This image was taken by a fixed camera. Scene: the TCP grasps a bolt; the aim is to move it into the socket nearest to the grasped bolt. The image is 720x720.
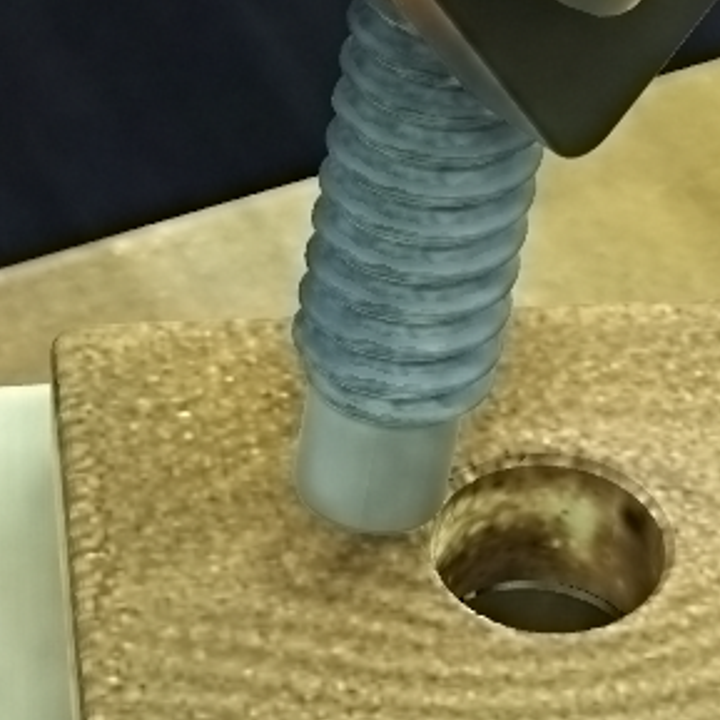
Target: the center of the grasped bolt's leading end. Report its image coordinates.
(367, 493)
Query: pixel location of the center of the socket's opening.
(548, 541)
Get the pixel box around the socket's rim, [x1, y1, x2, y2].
[430, 458, 665, 627]
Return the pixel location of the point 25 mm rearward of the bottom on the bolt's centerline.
(442, 104)
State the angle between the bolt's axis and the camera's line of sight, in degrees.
54 deg
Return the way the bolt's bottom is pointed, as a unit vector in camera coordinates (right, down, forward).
[-0.17, 0.81, 0.57]
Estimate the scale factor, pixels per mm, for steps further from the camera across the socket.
12.8
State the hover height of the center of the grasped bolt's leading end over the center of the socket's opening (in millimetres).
5 mm
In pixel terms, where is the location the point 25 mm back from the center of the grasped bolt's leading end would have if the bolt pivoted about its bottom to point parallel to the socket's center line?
(386, 143)
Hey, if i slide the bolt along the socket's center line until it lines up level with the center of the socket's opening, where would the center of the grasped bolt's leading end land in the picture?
(364, 553)
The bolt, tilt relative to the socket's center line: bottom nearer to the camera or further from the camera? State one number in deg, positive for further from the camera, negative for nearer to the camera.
-9
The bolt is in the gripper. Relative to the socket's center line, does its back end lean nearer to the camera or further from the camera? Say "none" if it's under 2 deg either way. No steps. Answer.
Further
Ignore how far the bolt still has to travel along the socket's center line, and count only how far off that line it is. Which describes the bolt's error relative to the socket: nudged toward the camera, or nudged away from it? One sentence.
It's nudged toward the camera.
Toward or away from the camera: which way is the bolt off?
Toward the camera
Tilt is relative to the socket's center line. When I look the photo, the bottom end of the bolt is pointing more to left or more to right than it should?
left
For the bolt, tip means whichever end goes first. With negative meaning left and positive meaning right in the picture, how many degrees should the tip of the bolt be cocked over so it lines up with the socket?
6°
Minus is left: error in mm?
-10 mm
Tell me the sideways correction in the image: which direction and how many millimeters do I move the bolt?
Right, 10 mm
